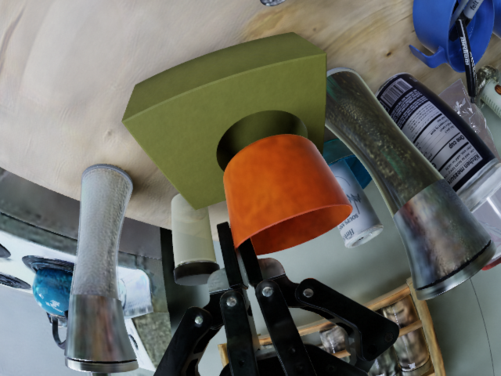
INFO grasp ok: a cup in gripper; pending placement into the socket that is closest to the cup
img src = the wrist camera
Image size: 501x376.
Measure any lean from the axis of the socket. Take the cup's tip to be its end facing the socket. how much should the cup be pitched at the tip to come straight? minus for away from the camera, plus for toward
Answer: -6°
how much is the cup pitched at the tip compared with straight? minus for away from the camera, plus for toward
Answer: +6°
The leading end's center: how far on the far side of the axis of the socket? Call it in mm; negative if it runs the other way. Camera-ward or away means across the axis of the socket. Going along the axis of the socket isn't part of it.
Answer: -3.6
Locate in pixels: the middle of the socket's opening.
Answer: [264, 150]
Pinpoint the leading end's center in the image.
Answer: [269, 165]
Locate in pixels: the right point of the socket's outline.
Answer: [307, 132]
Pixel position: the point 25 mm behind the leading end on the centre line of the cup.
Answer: [282, 196]
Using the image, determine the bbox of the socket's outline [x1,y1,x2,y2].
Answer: [216, 110, 307, 180]
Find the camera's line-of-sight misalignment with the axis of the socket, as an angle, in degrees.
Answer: 47
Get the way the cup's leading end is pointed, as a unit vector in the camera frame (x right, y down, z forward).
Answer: [-0.27, -0.84, 0.47]
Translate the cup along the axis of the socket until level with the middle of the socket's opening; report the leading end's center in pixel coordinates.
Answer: [262, 147]
